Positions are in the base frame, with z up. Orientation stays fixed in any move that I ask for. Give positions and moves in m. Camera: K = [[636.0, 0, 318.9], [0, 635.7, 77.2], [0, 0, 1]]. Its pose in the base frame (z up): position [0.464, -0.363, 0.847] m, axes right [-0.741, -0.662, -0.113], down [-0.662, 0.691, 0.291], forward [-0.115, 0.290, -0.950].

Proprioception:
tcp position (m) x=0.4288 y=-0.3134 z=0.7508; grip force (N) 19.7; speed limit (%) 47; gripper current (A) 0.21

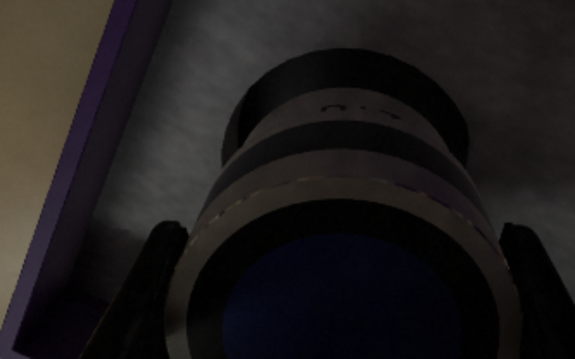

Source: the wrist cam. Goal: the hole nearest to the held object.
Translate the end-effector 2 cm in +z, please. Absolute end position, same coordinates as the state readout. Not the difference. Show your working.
Now at x=0.4288 y=-0.3134 z=0.7508
Move by x=0.0000 y=0.0000 z=0.0200
x: 0.4288 + 0.0000 = 0.4288
y: -0.3134 + 0.0000 = -0.3134
z: 0.7508 + 0.0200 = 0.7708
So: x=0.4288 y=-0.3134 z=0.7708
